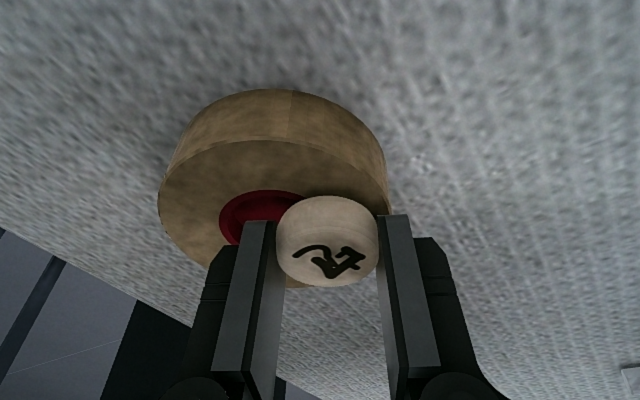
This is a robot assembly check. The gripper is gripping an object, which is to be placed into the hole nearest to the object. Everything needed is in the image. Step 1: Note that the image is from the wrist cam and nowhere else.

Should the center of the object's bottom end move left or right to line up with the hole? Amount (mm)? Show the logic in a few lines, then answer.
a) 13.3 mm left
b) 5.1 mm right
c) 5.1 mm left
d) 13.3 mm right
Leading end at (327, 225), hole at (275, 229)
Gap along the axis ≈ 4.5 mm
Pushed straight in, it lands at (328, 211)
Its miss has a component of 50.7 px right
Scale that way ≈ 3.8 px/mm
Offset = 50.7 / 3.8 = 13.3 mm
Answer: a
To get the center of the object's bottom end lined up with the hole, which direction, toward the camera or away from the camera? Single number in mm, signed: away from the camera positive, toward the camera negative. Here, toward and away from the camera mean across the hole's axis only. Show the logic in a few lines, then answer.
Leading end at (327, 225), hole at (275, 229)
Gap along the axis ≈ 4.5 mm
Pushed straight in, it lands at (328, 211)
Its miss has a component of 21.8 px toward the camera
Scale that way ≈ 2.43 px/mm
Offset = 21.8 / 2.43 = 9.0 mm
Answer: 9.0
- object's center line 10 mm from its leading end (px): (327, 258)
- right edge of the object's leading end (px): (375, 228)
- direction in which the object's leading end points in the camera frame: [0.02, -0.74, 0.67]
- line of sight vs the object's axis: 51°
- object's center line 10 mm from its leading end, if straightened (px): (326, 258)
